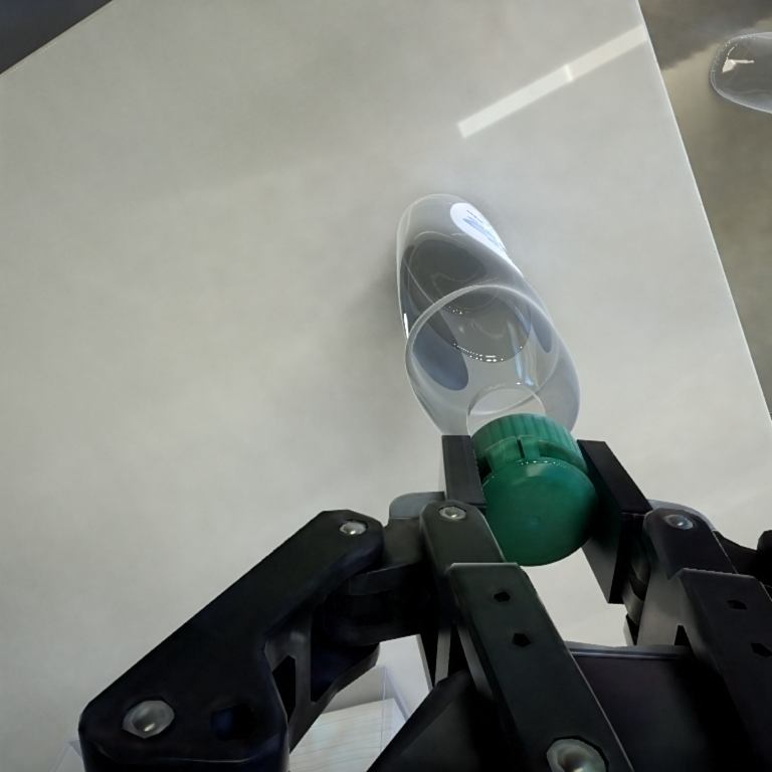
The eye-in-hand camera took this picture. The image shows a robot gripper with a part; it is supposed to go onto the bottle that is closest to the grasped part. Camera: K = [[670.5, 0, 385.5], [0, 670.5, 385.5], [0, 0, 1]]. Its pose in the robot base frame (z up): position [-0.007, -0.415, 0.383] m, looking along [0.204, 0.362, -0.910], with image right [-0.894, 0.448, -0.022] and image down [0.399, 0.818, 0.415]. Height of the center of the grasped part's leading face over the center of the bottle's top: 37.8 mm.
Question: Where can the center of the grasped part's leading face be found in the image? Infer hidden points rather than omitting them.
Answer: (519, 466)

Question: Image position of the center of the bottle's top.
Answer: (504, 417)

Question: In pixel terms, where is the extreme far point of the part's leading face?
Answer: (533, 513)

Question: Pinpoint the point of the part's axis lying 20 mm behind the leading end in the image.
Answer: (533, 514)

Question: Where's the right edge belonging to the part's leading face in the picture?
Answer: (579, 449)

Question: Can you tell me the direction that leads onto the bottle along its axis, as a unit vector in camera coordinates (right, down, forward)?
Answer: [0.02, -0.41, 0.91]

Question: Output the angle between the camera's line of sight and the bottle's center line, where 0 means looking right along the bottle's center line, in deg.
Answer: 28°

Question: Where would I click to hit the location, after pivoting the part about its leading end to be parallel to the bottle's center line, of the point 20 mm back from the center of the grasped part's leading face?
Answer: (533, 514)

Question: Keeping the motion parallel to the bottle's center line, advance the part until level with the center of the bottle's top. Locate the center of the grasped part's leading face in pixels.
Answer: (499, 399)

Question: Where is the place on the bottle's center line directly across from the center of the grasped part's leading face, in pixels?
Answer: (525, 486)

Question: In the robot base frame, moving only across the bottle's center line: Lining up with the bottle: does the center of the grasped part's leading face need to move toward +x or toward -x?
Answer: +x

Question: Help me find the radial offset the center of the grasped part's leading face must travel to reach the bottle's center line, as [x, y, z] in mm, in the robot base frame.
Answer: [0.8, 6.3, 0.0]

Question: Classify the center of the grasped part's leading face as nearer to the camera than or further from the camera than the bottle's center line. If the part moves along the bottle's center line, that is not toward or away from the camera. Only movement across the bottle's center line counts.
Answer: nearer

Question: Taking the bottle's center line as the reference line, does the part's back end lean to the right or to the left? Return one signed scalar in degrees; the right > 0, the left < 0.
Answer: 0

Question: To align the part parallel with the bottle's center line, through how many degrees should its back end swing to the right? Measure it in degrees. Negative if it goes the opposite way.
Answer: 0

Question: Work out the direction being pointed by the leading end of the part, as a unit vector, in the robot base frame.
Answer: [-0.01, -0.01, -1.00]

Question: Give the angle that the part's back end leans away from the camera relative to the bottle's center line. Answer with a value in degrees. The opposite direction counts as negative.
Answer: 0

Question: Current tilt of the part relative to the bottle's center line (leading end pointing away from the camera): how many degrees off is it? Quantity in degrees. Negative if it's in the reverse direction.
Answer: 0

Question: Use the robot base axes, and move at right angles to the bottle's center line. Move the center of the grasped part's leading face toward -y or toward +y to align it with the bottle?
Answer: +y
